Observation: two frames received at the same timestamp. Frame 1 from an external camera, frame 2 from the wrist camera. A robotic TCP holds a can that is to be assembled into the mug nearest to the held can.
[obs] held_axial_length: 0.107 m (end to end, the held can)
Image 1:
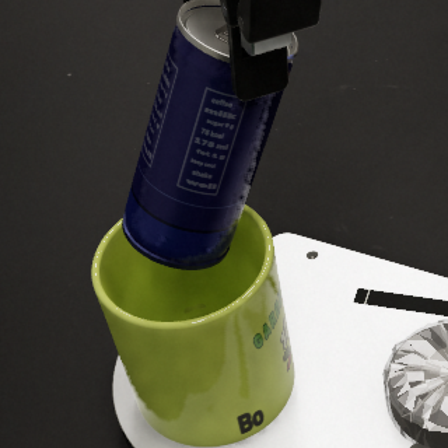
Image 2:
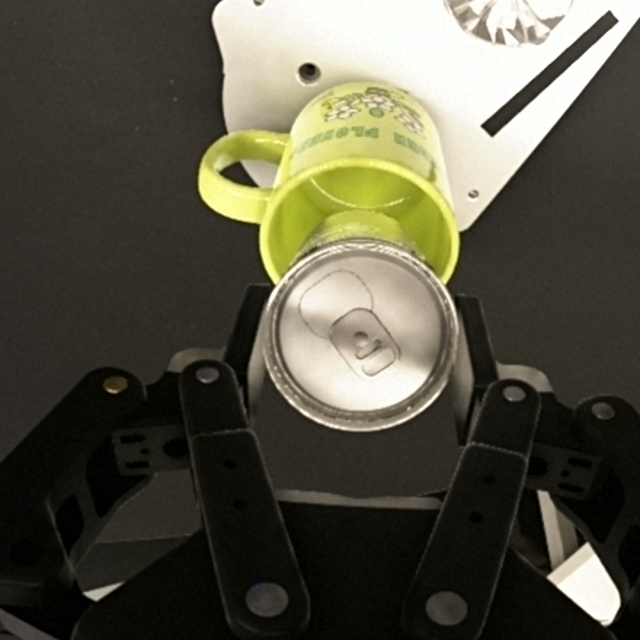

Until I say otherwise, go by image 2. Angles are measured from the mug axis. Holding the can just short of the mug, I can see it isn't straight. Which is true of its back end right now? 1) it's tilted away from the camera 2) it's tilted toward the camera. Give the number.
2
